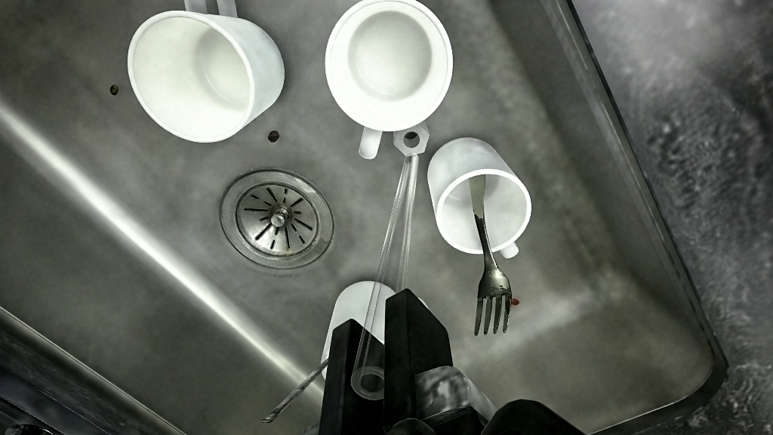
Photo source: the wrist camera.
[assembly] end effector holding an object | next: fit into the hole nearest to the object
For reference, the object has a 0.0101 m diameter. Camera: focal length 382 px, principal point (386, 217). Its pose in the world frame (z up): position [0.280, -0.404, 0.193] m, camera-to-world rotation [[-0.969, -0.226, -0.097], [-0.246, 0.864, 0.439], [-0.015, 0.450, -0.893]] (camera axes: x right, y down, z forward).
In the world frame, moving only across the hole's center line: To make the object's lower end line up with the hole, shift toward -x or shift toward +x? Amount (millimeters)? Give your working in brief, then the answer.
Move to the right ≈ 1.8 mm, along [-0.91, -0.41, 0.00]
Move further from the camera ≈ -7.6 mm, along [-0.41, 0.91, 0.00]
x: 1.8 × -0.91 + -7.6 × -0.41 = 1.5 mm
So: 1.5 mm +x

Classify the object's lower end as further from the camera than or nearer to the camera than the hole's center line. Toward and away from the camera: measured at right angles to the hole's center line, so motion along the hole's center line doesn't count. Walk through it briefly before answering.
Leading end at (412, 159), hole at (411, 139)
Gap along the axis ≈ 24.5 mm
Pushed straight in, it lands at (410, 149)
Its miss has a component of 9.5 px further from the camera
Scale that way ≈ 1.25 px/mm
Offset = 9.5 / 1.25 = 7.6 mm
So: Further

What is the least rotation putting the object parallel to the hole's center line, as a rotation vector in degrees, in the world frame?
[-2, -6, 0]

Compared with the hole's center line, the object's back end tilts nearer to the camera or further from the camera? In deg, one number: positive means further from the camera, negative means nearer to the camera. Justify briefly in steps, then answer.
Leading end at (412, 159)
50 mm back along its center line: (408, 180)
If it were straight, that would be at (415, 185)
The difference has a component of 6.1 px nearer to the camera
At about 1.53 px/mm, that's 6.1 / 1.53 = 4.0 mm
Its back end leans asin(4.0 / 50) = 5° that way, so its leading end points further from the camera
So: -5

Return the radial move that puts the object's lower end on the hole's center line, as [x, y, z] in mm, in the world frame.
[1.4, -7.7, 0.0]

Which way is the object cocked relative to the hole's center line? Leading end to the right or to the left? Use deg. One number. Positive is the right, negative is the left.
4

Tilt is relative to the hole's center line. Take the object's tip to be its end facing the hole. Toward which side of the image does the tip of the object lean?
Right

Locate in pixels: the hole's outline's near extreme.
(410, 131)

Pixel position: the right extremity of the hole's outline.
(419, 138)

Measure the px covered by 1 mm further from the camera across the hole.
1.3
